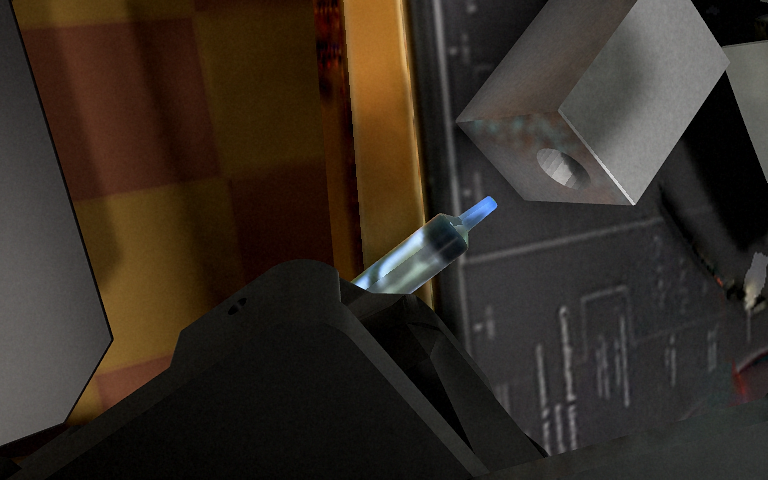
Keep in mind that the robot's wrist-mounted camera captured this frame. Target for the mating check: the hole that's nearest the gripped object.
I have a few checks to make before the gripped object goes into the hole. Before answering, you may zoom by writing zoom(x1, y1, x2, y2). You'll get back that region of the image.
zoom(330, 70, 620, 360)
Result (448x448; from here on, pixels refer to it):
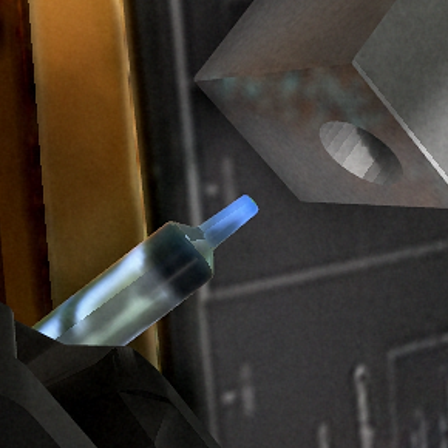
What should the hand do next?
Tilt the gripped object's tail end 16.6° to the right and 13.1° nearer to the camera, pivoting on its leading end. Move the gripped object 9.4 mm to the right. Then slide it straight in.
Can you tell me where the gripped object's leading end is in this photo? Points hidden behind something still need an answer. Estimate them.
x=253, y=201
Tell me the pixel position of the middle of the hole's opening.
x=360, y=153
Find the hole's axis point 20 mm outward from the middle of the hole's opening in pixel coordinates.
x=293, y=248
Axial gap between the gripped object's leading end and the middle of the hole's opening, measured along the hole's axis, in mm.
17.8 mm
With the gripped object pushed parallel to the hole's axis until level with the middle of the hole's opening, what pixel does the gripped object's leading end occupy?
x=313, y=118
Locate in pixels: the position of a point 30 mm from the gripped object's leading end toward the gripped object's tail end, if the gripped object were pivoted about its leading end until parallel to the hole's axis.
x=143, y=352
